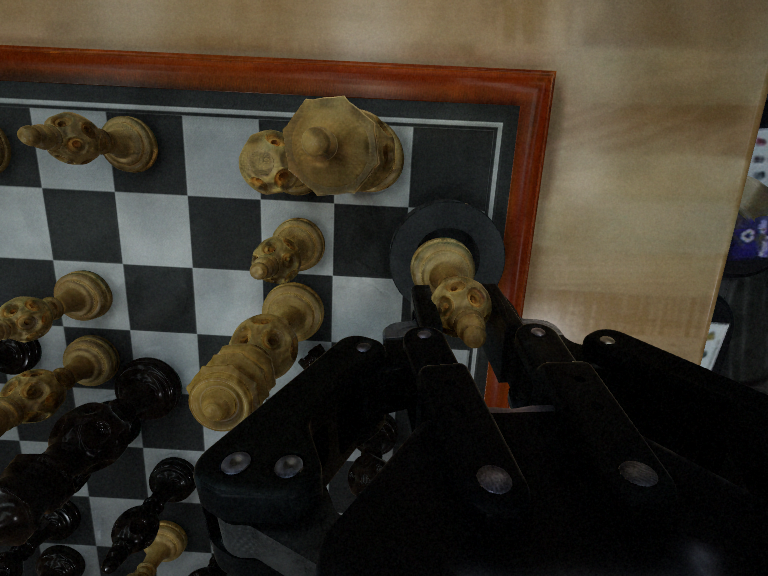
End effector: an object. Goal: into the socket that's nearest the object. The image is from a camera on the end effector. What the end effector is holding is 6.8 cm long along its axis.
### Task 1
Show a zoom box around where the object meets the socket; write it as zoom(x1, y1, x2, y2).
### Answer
zoom(360, 180, 530, 350)
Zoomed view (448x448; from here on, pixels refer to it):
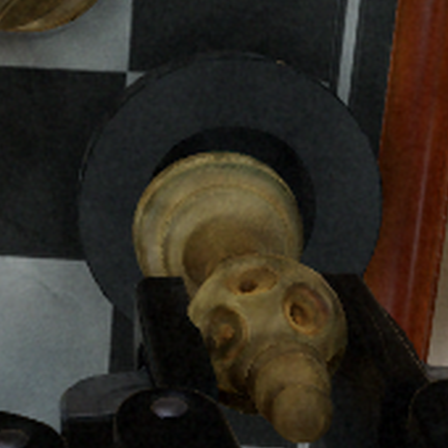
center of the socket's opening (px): (229, 211)
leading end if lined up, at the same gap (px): (243, 236)
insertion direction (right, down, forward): [0.03, -0.26, 0.97]
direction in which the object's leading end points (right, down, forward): [-0.04, -0.38, 0.92]
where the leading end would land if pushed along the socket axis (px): (202, 204)
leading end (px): (213, 229)
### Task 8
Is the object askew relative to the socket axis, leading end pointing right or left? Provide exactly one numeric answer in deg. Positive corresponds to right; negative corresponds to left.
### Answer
-4
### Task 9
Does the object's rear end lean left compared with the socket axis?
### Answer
no
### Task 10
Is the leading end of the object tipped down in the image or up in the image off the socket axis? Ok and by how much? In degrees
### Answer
up, 8 degrees
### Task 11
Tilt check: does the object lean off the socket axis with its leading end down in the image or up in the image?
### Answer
up
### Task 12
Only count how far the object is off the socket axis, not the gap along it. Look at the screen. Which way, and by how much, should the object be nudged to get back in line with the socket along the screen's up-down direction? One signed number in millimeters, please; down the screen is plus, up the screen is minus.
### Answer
+1.3 mm
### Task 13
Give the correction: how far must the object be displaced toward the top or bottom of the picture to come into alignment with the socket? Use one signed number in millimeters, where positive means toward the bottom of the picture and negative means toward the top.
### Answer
+1.3 mm
